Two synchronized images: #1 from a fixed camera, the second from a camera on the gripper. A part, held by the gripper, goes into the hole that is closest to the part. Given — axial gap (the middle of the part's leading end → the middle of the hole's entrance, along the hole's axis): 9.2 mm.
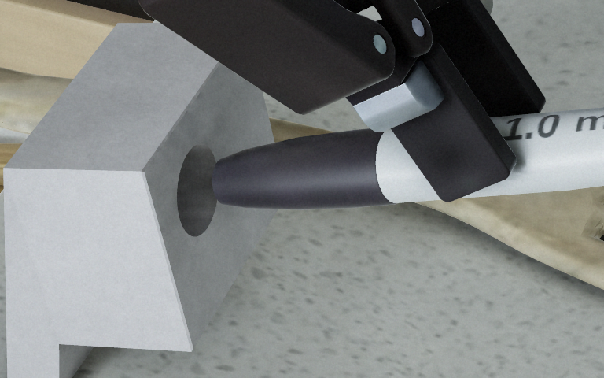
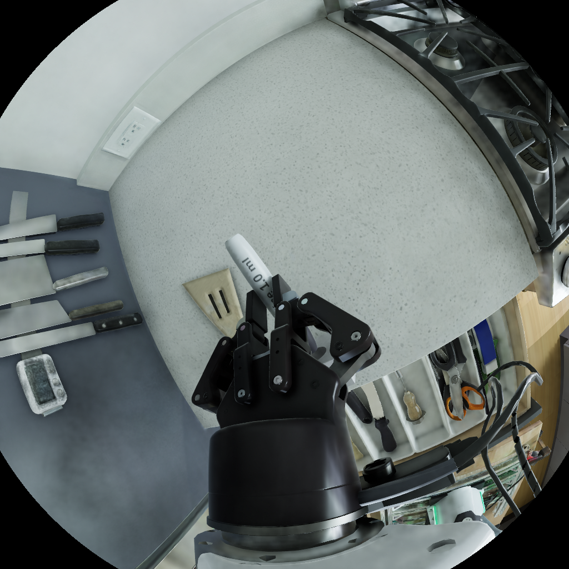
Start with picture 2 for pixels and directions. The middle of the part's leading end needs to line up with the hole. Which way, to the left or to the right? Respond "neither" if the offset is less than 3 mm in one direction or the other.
neither
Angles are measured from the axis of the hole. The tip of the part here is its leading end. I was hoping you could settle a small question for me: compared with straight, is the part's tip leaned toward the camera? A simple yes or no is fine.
No
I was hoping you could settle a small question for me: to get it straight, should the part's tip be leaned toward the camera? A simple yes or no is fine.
Yes
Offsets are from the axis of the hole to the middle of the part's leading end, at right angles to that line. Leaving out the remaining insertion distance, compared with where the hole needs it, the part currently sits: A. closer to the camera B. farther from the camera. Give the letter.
A
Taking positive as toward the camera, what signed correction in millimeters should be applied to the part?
-4.3 mm
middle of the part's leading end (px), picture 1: (223, 181)
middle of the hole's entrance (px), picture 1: (198, 190)
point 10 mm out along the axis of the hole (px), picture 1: (231, 190)
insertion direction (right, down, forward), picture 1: [-0.92, -0.03, 0.39]
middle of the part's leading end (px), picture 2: (312, 350)
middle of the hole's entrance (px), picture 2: (315, 354)
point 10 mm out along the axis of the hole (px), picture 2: (310, 348)
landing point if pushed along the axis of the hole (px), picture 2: (316, 356)
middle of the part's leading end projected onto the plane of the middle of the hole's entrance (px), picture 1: (192, 180)
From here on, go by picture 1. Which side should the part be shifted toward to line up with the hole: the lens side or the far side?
the far side
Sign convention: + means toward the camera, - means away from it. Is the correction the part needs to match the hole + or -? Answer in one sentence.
The correction is -.
